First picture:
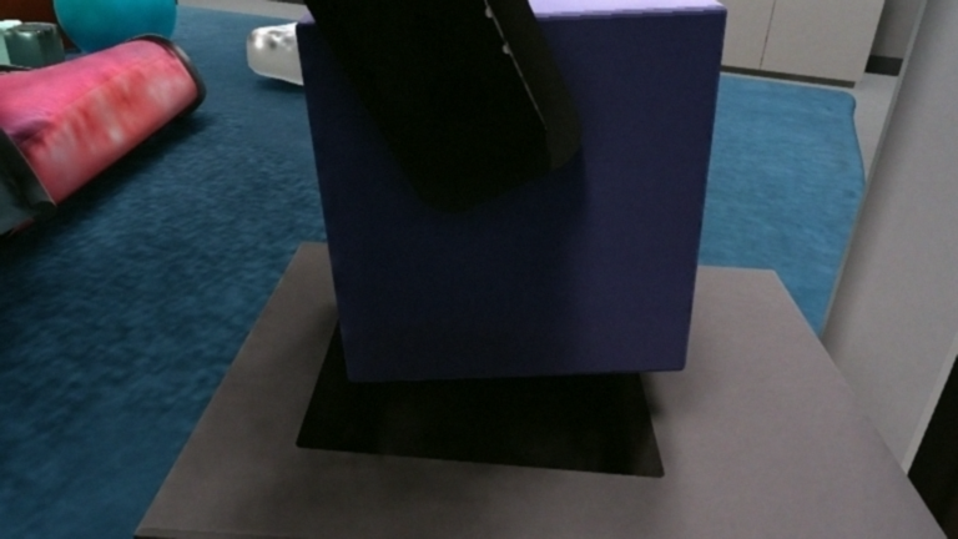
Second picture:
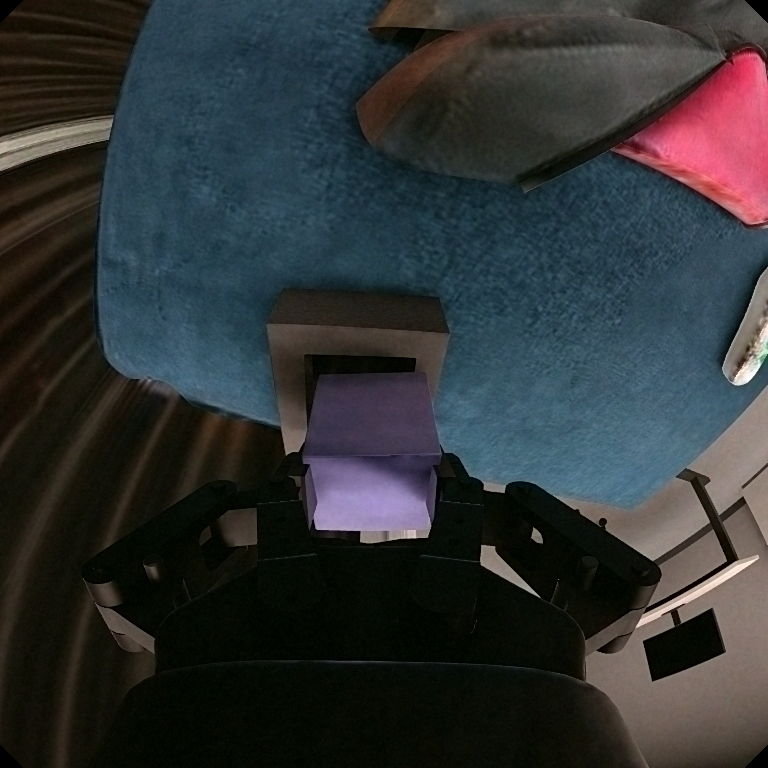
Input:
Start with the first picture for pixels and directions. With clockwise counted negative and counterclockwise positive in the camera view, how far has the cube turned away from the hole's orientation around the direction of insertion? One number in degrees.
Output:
+4.4°
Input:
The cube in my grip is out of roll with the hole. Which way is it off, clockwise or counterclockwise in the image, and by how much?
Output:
Counterclockwise, by 4.4°.
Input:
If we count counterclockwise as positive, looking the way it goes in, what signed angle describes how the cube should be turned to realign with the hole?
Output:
-4.4°
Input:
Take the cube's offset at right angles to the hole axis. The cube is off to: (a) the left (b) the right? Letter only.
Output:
b
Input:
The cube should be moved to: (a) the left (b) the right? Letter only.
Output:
a
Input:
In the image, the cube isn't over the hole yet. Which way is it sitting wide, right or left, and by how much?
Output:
Right, 3 mm
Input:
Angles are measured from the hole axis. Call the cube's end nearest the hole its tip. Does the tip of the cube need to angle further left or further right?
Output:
Further left
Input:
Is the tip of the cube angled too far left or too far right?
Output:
Too far right
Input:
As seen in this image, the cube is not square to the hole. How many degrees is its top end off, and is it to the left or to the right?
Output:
4.7 degrees, to the left
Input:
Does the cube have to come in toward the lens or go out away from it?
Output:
in
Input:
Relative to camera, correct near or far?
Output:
Near
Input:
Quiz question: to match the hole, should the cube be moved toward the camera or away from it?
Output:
Toward it
